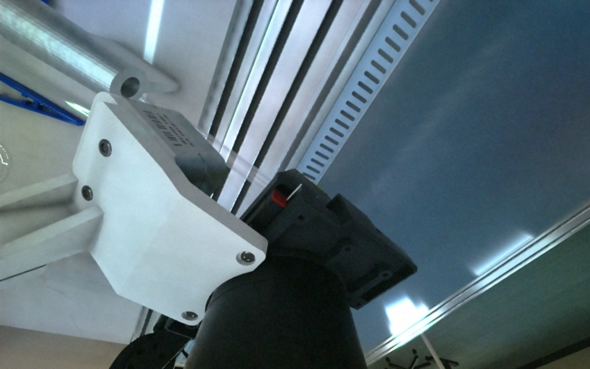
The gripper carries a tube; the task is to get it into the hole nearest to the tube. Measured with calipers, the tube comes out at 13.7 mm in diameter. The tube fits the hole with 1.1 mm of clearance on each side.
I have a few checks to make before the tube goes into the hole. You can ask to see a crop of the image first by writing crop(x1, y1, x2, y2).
crop(80, 50, 180, 150)
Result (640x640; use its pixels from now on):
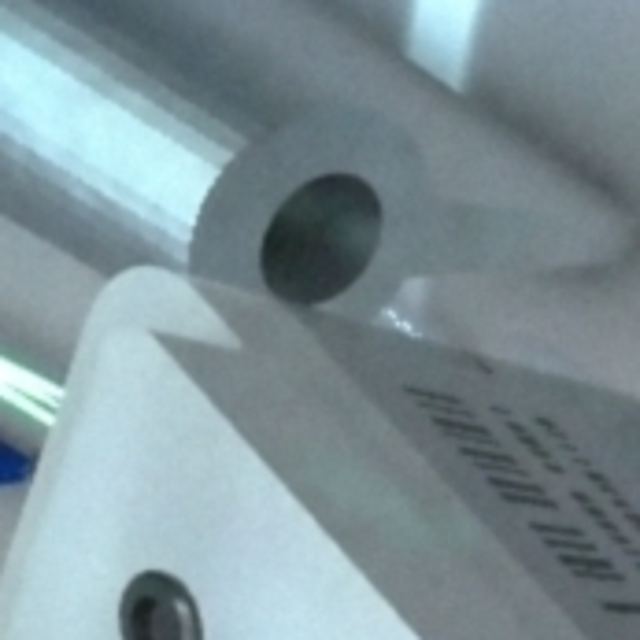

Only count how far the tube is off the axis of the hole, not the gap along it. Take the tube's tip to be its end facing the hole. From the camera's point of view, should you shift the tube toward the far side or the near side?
The far side

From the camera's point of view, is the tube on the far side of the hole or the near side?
The near side

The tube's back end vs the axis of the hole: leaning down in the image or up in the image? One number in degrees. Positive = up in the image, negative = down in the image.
-3.3

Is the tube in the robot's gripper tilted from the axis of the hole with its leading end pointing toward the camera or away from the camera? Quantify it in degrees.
Toward, 0.2 degrees

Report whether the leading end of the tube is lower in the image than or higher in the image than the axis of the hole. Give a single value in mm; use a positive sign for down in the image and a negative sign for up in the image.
2.1

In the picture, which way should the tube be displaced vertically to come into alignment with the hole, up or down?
Up

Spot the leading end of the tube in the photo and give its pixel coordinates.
(500, 374)

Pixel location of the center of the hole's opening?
(324, 241)

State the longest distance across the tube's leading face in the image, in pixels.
124 px

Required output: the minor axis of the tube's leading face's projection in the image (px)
65 px

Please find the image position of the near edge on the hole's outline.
(276, 210)

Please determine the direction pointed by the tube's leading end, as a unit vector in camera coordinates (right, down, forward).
[-0.76, -0.56, -0.31]

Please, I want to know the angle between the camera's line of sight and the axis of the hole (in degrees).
60.6 degrees

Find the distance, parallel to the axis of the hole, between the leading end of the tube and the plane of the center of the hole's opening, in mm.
20.4 mm

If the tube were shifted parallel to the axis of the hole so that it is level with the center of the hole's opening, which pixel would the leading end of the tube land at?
(300, 249)
